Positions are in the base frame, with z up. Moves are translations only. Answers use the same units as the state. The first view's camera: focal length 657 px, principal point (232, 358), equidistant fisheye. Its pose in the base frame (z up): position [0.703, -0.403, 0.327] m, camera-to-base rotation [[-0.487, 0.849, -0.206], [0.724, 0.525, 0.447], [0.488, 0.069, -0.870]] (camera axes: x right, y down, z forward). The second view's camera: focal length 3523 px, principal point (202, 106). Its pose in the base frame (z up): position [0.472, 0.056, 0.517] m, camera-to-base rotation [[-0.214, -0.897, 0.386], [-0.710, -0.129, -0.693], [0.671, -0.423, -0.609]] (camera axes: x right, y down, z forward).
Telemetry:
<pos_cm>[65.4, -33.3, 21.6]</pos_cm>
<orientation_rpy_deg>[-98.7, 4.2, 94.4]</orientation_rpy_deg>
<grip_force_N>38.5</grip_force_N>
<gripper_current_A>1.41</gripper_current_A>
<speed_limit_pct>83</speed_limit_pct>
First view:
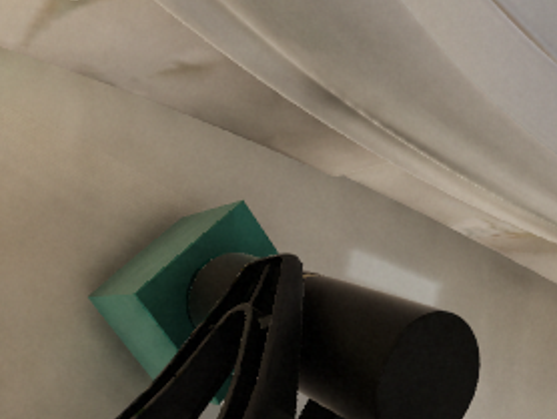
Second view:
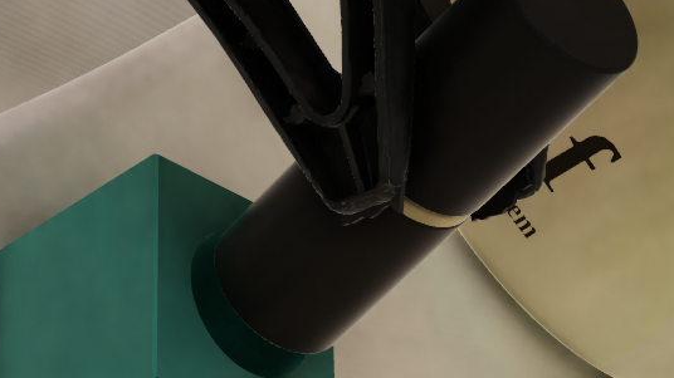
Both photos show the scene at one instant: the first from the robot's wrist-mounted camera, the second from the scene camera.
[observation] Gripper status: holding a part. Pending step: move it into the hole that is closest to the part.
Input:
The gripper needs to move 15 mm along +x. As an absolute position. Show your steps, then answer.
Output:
Now at [65.4, -33.3, 21.6]
Move by [1.5, 0.0, 0.0]
x: 65.4 + 1.5 = 66.9
y: -33.3 + 0.0 = -33.3
z: 21.6 + 0.0 = 21.6
Answer: [66.9, -33.3, 21.6]
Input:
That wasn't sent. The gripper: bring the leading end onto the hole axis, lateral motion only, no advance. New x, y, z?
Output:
[65.3, -33.1, 21.6]
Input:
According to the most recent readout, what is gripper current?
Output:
1.41 A
